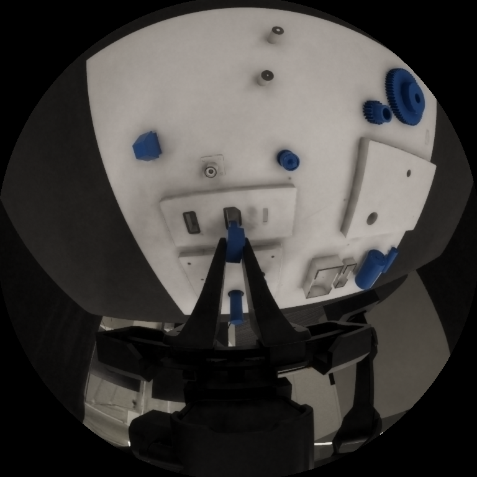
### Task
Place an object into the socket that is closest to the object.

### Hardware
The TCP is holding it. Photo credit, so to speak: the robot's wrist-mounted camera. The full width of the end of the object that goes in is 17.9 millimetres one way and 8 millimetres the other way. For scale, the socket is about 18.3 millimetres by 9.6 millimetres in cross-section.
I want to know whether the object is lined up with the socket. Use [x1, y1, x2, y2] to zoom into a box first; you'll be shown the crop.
[190, 190, 290, 290]
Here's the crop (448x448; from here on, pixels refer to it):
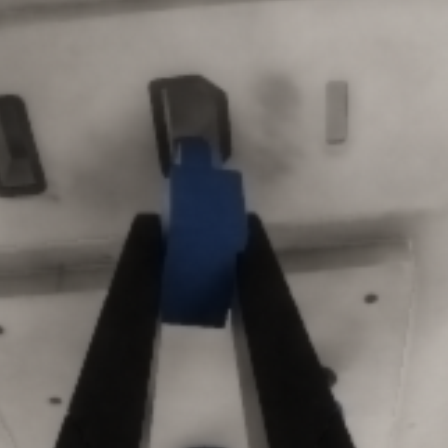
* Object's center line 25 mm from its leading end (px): [198, 271]
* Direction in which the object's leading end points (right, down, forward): [-0.05, -0.63, 0.78]

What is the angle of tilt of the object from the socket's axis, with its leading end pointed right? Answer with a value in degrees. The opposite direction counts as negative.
-1

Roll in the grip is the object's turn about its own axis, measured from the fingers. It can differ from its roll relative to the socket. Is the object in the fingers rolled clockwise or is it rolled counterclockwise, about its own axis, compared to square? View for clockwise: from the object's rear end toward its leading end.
Clockwise
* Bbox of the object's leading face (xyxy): [167, 137, 220, 216]

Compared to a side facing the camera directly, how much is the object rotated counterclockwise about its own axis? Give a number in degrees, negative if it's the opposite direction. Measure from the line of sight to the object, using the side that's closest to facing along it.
-11
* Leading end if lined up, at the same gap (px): [193, 153]
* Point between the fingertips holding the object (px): [188, 222]
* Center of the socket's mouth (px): [192, 128]
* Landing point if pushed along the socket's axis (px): [193, 153]

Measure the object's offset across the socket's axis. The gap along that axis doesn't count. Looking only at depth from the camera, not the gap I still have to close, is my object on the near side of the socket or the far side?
It's on the far side.

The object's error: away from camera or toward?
Away from the camera.

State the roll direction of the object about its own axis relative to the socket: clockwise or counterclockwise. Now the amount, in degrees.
Clockwise, 16 deg

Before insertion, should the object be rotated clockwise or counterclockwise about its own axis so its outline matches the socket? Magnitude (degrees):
Counterclockwise, 16 deg
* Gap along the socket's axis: 8.6 mm
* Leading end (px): [194, 179]
